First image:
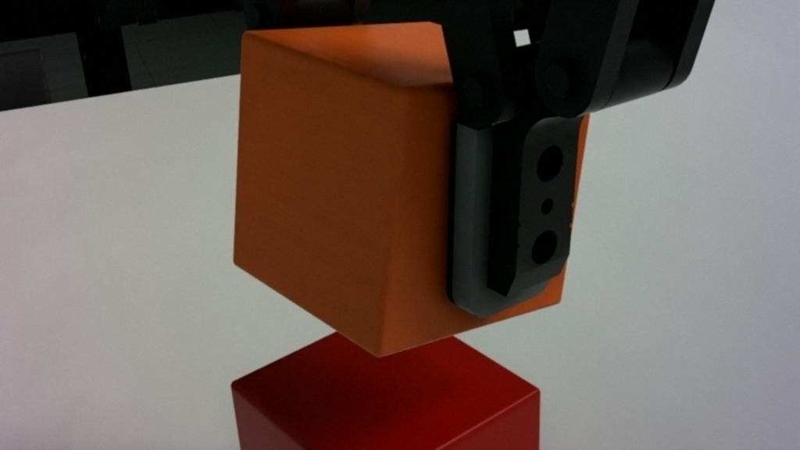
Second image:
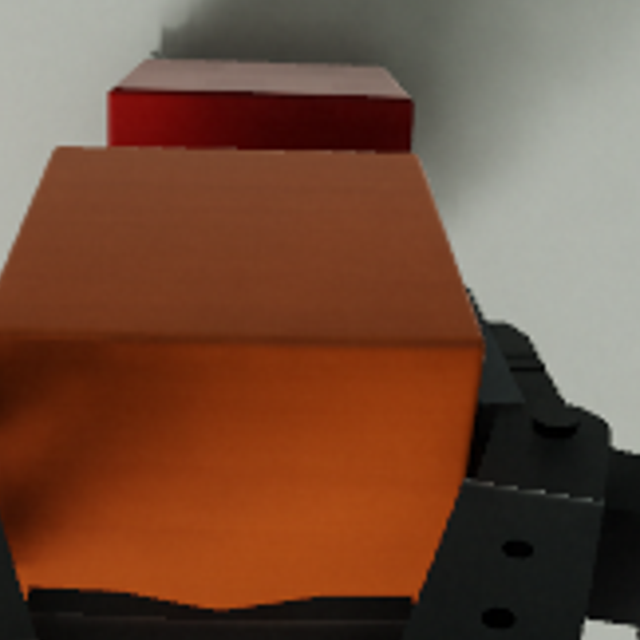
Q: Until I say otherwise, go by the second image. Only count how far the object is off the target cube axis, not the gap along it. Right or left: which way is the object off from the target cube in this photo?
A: It's off to the left.
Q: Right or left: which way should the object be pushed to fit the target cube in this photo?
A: It should be pushed to the right.
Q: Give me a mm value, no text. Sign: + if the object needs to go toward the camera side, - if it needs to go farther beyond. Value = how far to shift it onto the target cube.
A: 3
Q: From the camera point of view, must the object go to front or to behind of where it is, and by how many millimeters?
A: To front, 3 mm
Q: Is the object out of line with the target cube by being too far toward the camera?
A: No
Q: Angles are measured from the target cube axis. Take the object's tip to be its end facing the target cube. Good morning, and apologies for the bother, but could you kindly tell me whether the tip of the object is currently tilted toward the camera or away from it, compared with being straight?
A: Toward
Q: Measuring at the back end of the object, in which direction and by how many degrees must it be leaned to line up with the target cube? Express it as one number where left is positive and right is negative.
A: +2°
